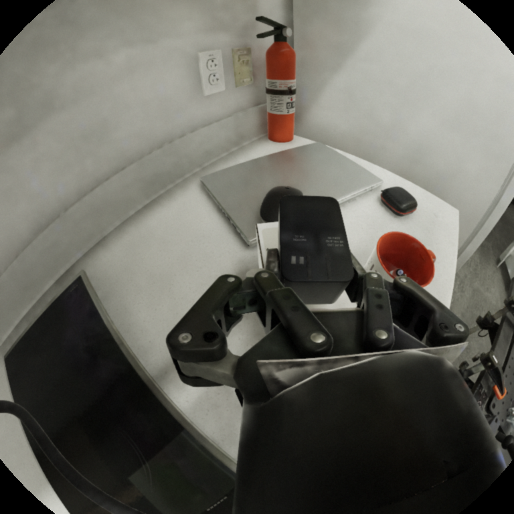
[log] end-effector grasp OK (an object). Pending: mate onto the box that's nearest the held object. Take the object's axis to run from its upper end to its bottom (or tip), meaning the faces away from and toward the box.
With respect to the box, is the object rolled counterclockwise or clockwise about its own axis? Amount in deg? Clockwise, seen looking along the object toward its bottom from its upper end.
Clockwise, 9.7 degrees
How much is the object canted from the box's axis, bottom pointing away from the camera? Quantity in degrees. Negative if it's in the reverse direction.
+5.1
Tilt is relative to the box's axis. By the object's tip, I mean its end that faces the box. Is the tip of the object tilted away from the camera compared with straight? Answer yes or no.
yes
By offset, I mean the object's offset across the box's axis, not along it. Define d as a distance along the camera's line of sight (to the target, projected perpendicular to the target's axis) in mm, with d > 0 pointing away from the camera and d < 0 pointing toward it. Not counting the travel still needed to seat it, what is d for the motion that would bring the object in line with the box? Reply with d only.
27.4
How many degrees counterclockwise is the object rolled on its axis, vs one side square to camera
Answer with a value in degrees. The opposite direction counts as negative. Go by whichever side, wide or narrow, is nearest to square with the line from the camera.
+17.0
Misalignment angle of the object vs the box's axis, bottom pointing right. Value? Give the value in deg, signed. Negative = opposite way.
-1.4
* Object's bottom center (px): [306, 262]
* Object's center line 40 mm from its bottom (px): [314, 232]
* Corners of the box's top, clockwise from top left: [255, 223], [322, 217], [359, 312], [271, 328]
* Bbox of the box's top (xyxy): [255, 217, 359, 328]
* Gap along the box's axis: 39.9 mm
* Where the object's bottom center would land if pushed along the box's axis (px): [300, 285]
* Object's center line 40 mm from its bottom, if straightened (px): [313, 228]
